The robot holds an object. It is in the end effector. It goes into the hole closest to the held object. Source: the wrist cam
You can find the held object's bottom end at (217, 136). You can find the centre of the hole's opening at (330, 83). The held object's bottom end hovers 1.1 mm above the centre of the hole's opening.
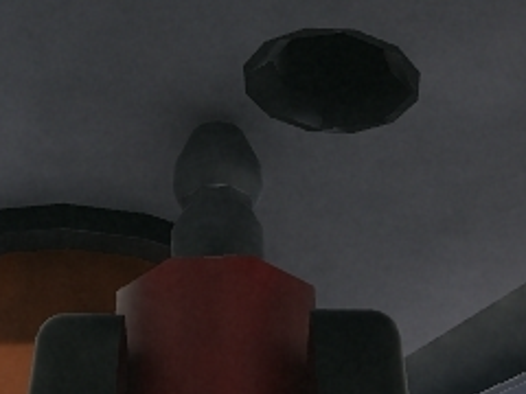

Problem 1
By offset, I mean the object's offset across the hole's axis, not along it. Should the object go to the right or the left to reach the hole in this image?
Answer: The right
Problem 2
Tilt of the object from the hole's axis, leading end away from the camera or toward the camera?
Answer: Away
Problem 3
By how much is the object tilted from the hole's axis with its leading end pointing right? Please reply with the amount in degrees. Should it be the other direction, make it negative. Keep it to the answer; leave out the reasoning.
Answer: -6
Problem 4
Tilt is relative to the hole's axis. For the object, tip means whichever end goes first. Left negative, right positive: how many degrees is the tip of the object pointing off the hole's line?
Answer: -6°
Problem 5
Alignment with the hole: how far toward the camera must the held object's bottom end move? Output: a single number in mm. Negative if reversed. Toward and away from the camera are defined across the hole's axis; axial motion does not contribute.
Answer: 8.2
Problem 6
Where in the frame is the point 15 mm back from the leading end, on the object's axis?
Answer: (217, 275)
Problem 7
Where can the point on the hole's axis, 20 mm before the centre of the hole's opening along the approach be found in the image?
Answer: (317, 289)
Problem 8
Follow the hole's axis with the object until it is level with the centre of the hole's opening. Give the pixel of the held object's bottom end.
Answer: (218, 126)
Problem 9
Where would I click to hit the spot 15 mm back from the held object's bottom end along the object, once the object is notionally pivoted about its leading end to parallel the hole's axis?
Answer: (199, 281)
